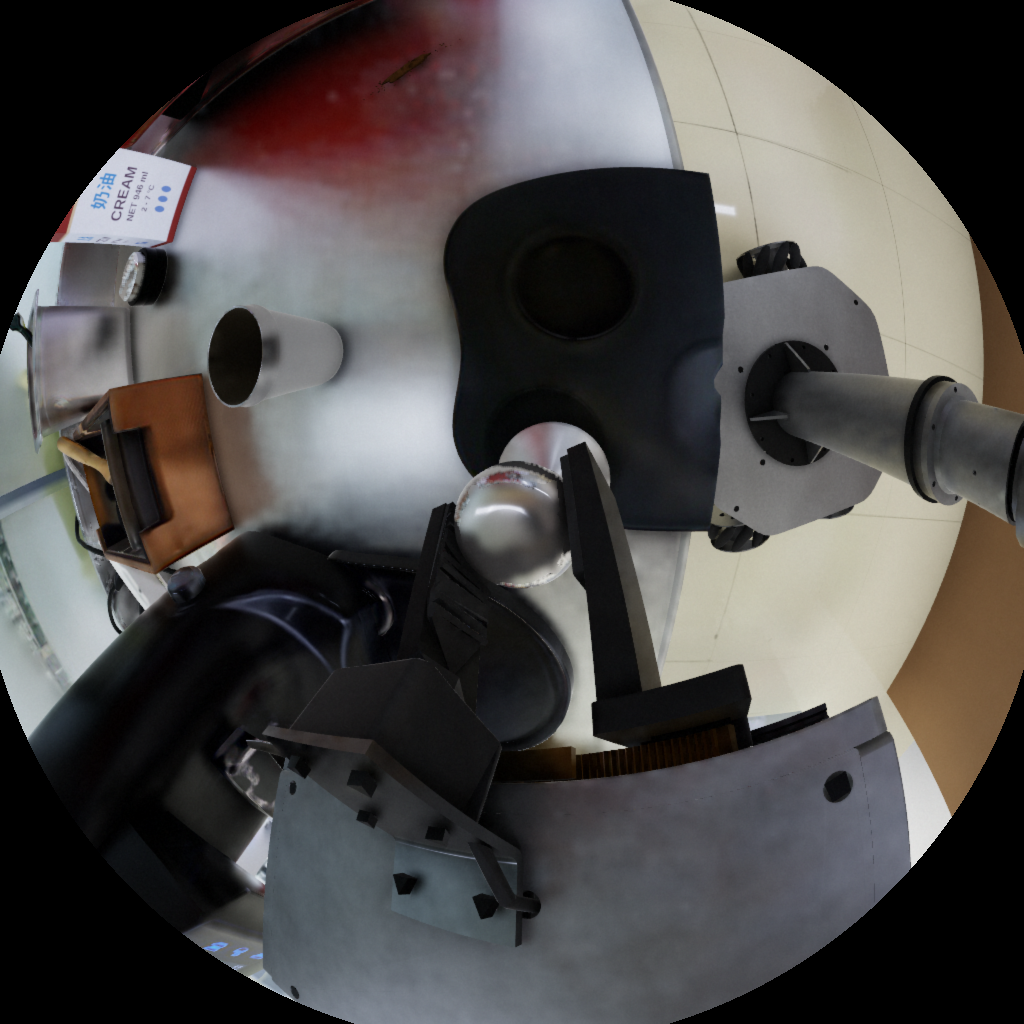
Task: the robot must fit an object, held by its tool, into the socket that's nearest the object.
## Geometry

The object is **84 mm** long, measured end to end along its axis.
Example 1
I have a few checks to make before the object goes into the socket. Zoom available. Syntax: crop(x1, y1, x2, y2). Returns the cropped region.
crop(360, 300, 680, 620)
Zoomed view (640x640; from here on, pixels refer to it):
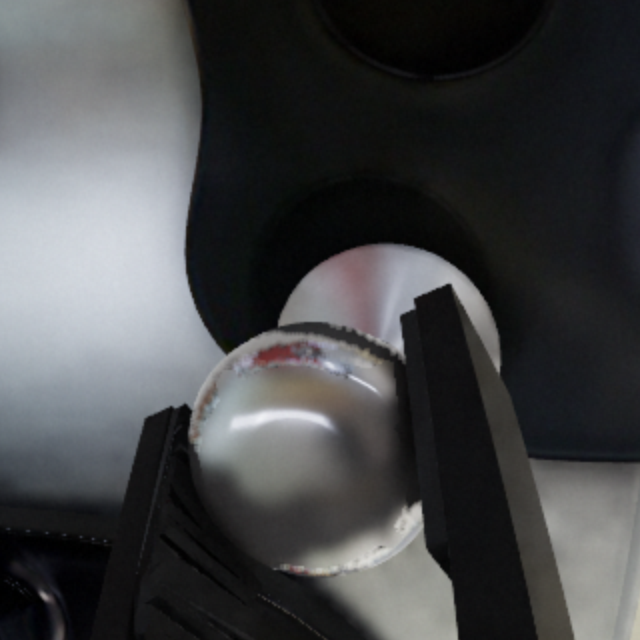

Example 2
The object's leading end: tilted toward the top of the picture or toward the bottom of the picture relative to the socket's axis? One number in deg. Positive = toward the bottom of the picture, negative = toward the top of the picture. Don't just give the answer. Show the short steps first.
Leading end at [387, 355]
50 mm back along its center line: [345, 411]
If it were straight, that would be at [361, 422]
The difference has a component of 9.8 px toward the top of the picture
At about 4.84 px/mm, that's 9.8 / 4.84 = 2.0 mm
Its back end leans asin(2.0 / 50) = 2° that way, so its leading end points toward the bottom of the picture
=> 2

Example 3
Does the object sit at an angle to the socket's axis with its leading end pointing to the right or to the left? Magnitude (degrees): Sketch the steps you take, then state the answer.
Leading end at [387, 355]
50 mm back along its center line: [345, 411]
If it were straight, that would be at [361, 422]
The difference has a component of 15.8 px to the left
At about 5.11 px/mm, that's 15.8 / 5.11 = 3.1 mm
Its back end leans asin(3.1 / 50) = 4° that way, so its leading end points to the right
=> Right, 4 degrees

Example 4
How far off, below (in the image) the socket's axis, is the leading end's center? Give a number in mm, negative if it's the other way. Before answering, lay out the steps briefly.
Leading end at [387, 355], socket at [369, 296]
Gap along the axis ≈ 11.7 mm
Pushed straight in, it lands at [392, 344]
Its miss has a component of 47.5 px toward the bottom of the picture
Scale that way ≈ 3.6 px/mm
Offset = 47.5 / 3.6 = 13.2 mm
=> 13.2

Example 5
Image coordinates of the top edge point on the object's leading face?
[391, 243]

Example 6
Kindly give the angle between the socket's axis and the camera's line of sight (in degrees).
13 degrees
